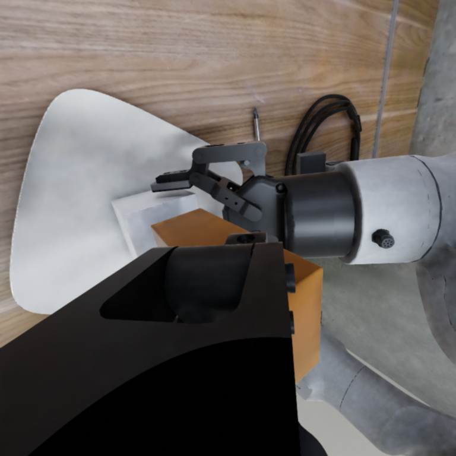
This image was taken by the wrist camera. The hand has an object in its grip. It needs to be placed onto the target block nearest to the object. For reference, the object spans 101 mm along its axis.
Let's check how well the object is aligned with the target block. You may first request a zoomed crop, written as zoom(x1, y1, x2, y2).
zoom(60, 160, 230, 330)
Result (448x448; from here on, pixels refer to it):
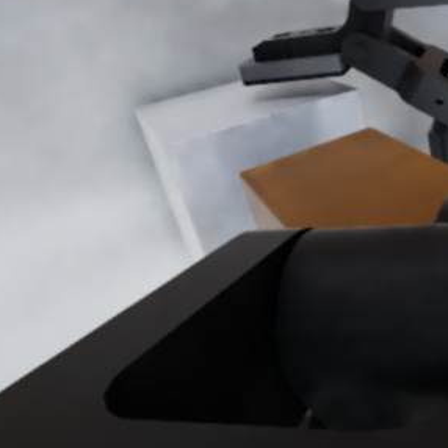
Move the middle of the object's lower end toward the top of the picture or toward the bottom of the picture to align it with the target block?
Down
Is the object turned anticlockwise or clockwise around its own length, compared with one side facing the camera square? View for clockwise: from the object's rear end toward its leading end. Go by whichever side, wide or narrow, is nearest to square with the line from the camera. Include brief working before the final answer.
Across its leading end, its midline runs from (268, 262) to (390, 210)
Square to the camera, that would run from (283, 284) to (378, 187)
So it's rolled about 26° clockwise
So: Clockwise
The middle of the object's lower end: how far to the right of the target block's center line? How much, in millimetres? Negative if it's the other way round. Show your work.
Leading end at (332, 234), target block at (294, 202)
Gap along the axis ≈ 41.6 mm
Pushed straight on, it lands at (281, 192)
Its miss has a component of 12.6 px to the left
Scale that way ≈ 2.89 px/mm
Offset = 12.6 / 2.89 = 4.4 mm
So: -4.4
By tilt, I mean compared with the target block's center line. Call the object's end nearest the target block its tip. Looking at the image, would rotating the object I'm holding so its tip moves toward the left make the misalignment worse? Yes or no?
No
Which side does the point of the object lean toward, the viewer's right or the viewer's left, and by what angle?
The viewer's right, 2°
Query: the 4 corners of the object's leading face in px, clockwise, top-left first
(236, 172), (371, 125), (406, 283), (295, 339)
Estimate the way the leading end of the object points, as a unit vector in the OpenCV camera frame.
[-0.54, -0.29, 0.79]
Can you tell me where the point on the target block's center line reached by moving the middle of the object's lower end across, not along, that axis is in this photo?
(347, 246)
